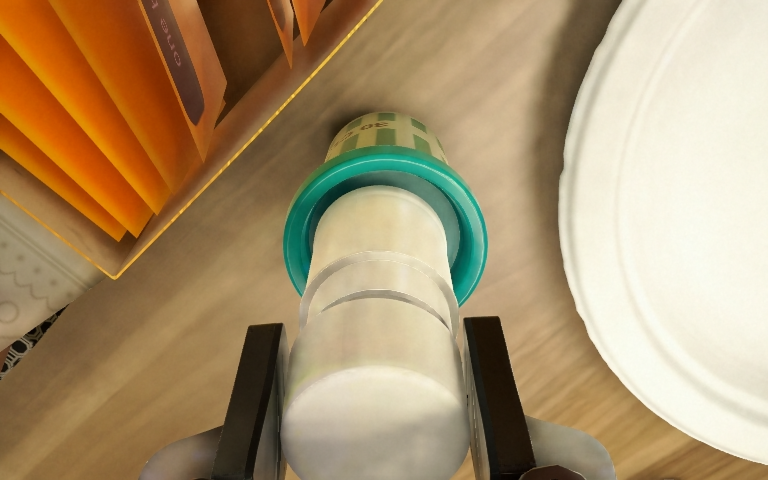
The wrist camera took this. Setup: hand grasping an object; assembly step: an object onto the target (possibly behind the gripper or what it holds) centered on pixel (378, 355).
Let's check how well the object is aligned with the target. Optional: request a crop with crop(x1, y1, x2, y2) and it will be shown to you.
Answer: crop(230, 200, 510, 480)
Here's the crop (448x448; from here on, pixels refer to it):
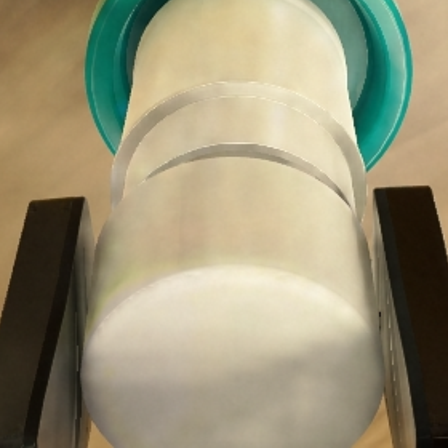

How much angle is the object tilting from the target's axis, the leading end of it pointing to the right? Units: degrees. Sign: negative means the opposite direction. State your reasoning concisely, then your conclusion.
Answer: Leading end at (232, 268)
20 mm back along its center line: (232, 393)
If it were straight, that would be at (227, 382)
The difference has a component of 5.3 px to the right
At about 9.58 px/mm, that's 5.3 / 9.58 = 0.6 mm
Its back end leans asin(0.6 / 20) = 2° that way, so its leading end points to the left
So: -2

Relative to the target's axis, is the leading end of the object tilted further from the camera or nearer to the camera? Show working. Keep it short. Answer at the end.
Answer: Leading end at (232, 268)
20 mm back along its center line: (232, 393)
If it were straight, that would be at (227, 382)
The difference has a component of 10.6 px further from the camera
At about 7.46 px/mm, that's 10.6 / 7.46 = 1.4 mm
Its back end leans asin(1.4 / 20) = 4° that way, so its leading end points nearer to the camera
So: Nearer
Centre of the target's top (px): (237, 249)
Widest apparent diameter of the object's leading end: 275 px
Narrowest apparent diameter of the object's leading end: 214 px
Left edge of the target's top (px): (113, 244)
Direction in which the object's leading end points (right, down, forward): [-0.01, -0.51, 0.86]
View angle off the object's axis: 40°
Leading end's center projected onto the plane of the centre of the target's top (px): (233, 249)
